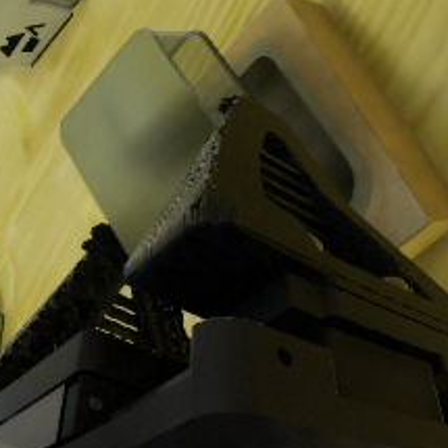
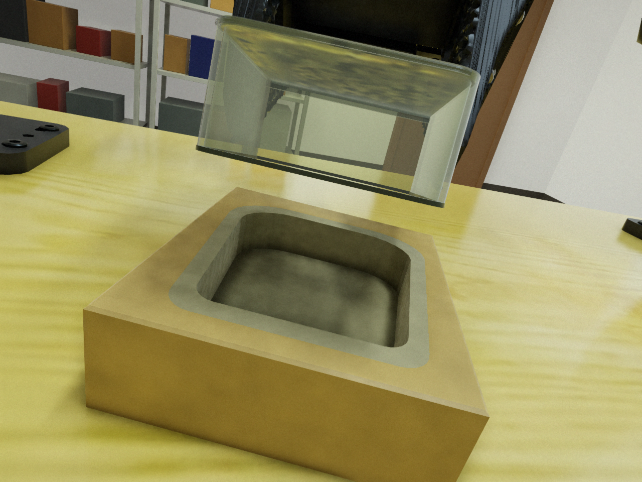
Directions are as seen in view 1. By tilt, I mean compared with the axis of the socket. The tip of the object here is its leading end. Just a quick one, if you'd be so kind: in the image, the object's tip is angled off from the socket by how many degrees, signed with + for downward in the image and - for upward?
-10°

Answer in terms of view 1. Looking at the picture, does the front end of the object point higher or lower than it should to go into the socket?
higher

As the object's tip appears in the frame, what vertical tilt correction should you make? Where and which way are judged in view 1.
Tip tilted down

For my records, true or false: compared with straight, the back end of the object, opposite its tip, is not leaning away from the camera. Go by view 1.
True

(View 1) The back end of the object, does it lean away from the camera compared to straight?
No

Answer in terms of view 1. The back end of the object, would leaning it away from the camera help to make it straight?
Yes

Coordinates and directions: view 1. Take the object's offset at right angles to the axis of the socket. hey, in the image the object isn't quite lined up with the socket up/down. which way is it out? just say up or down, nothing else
up
